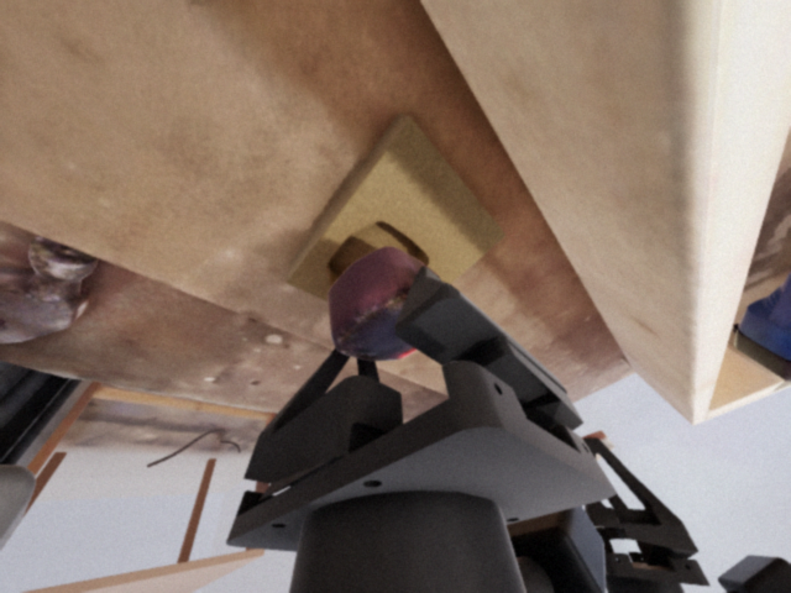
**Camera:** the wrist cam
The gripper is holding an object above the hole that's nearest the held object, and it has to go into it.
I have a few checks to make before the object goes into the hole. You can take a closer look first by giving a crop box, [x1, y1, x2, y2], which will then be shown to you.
[290, 160, 460, 330]
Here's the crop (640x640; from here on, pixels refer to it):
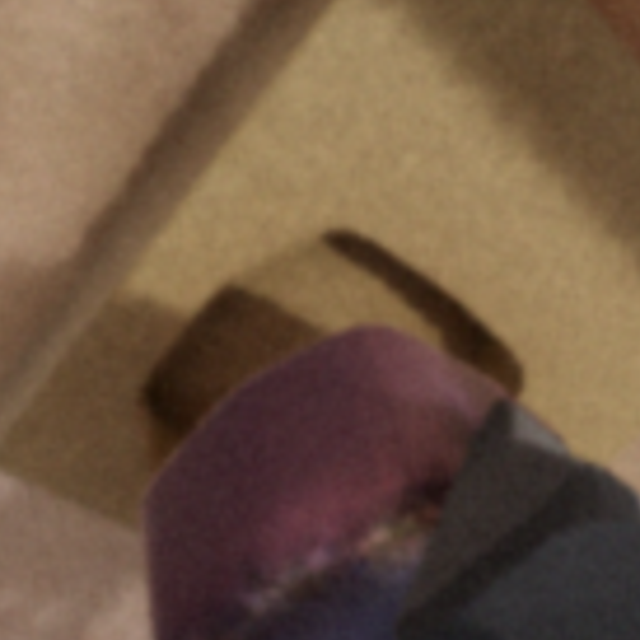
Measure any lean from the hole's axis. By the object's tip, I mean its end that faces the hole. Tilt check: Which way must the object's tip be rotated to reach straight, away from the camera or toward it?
The tip must be rotated 8° away from the camera.
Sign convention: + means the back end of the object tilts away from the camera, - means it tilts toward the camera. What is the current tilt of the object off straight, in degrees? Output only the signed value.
+8
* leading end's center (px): [358, 483]
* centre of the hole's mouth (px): [338, 410]
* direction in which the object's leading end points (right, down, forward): [-0.26, -0.73, 0.63]
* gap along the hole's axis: 23 mm
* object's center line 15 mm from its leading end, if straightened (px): [376, 541]
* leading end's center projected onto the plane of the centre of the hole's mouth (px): [335, 409]
